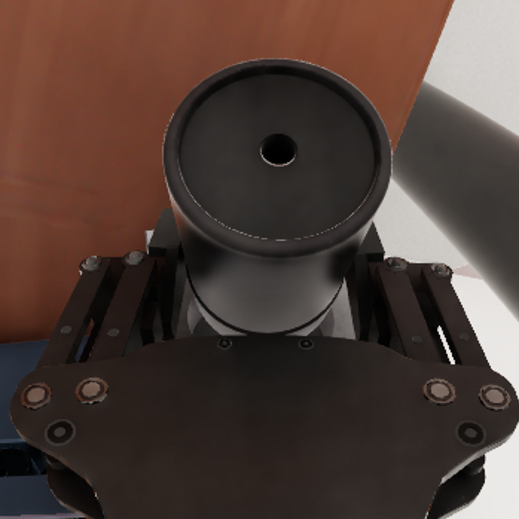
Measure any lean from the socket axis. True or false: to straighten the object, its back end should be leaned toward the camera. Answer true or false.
false

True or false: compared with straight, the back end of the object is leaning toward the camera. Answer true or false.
true

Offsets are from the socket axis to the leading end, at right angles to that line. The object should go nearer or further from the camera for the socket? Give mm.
Nearer, 7 mm.
